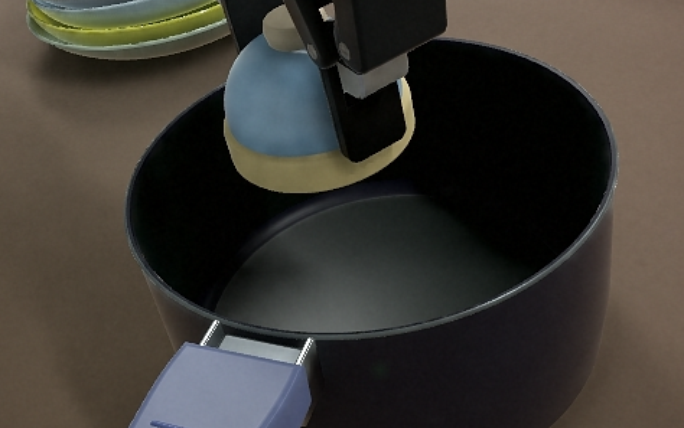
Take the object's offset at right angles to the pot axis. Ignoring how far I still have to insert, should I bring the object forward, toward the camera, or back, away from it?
I should bring it forward.
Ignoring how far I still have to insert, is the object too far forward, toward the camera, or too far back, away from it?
It's too far back.
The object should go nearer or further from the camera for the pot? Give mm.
Nearer, 4 mm.
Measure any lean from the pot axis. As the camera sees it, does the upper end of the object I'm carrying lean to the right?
No
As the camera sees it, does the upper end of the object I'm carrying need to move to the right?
Yes
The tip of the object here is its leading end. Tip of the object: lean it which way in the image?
Left
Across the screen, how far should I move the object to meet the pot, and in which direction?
12 mm to the right
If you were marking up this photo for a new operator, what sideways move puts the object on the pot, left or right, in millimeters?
Right, 12 mm
